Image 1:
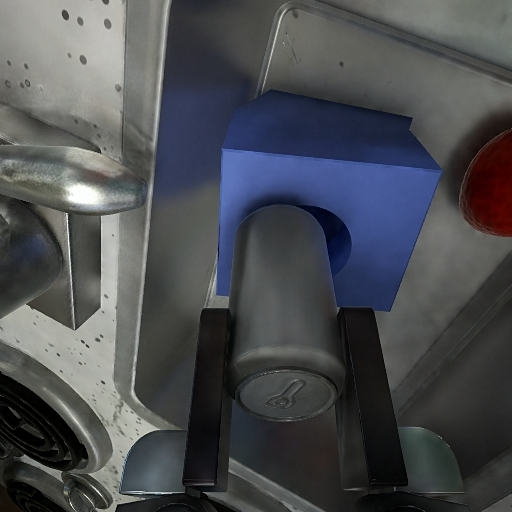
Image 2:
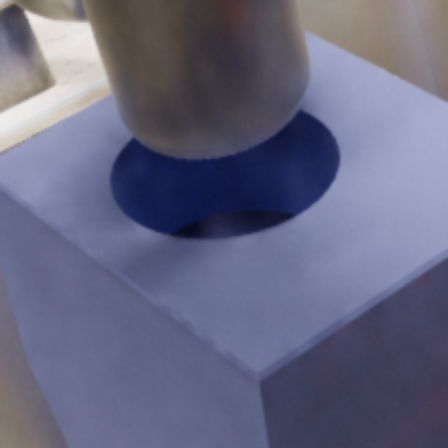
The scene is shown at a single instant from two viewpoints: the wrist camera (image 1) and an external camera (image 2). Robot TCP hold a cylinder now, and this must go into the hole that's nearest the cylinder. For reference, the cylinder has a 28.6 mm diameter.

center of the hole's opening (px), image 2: (223, 166)
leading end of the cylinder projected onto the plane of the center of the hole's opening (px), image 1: (279, 230)
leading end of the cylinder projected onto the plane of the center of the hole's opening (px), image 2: (220, 124)
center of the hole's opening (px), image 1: (302, 248)
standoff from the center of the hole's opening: 5 mm
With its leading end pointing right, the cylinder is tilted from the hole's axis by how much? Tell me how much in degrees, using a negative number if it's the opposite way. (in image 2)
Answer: 5
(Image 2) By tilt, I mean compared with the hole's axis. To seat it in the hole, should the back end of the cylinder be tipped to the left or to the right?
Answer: right
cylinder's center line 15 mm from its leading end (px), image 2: (194, 14)
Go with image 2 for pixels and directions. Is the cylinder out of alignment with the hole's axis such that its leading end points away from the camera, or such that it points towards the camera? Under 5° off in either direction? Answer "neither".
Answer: away
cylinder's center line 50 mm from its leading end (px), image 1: (284, 380)
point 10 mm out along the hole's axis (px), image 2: (215, 107)
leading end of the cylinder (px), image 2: (215, 95)
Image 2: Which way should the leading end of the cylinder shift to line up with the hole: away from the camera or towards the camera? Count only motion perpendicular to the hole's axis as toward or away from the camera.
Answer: towards
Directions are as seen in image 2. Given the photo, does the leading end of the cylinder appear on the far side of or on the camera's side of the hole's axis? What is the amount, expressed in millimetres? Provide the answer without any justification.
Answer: far side, 11 mm
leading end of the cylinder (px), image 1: (279, 238)
